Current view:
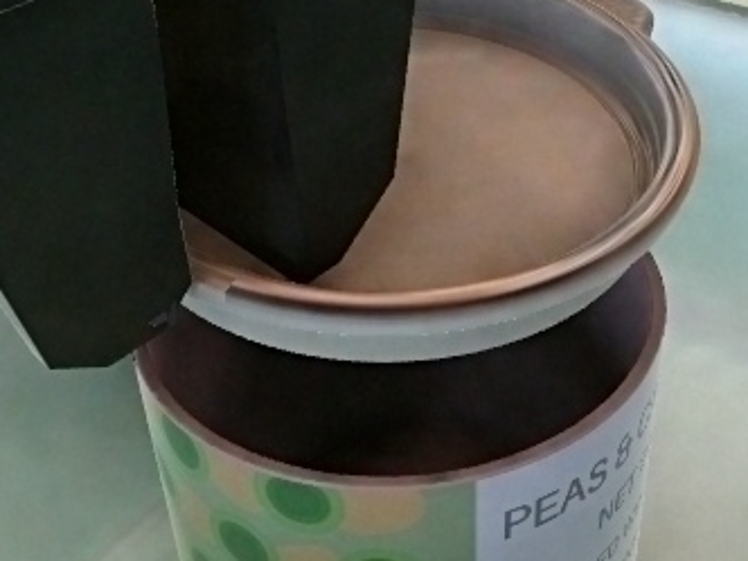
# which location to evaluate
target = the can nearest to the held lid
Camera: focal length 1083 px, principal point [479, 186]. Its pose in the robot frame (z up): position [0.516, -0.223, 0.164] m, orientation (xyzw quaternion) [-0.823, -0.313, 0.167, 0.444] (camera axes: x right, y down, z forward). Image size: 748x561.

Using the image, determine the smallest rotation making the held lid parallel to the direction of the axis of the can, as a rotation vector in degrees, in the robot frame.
[-3, -6, 0]
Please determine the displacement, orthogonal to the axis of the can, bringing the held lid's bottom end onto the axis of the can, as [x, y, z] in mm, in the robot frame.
[0.1, 0.5, 0.0]
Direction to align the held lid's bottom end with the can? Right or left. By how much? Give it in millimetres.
0 mm
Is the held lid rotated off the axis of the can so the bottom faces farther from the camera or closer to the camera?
Farther
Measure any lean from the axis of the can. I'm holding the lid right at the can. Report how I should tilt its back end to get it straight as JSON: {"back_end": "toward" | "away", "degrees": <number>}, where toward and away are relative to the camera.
{"back_end": "away", "degrees": 6}
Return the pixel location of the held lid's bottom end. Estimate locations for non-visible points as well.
[392, 164]
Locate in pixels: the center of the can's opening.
[401, 282]
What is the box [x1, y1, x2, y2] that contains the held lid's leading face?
[117, 28, 654, 364]
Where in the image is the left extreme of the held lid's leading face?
[120, 170]
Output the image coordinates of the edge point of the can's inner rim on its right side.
[647, 269]
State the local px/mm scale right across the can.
8.4
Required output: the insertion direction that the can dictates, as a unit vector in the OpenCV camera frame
[0.00, 0.83, 0.55]
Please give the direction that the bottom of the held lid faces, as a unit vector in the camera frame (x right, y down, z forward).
[-0.04, 0.78, 0.63]
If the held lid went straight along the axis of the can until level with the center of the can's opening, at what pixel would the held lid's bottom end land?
[398, 284]
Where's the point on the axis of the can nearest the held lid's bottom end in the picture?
[396, 163]
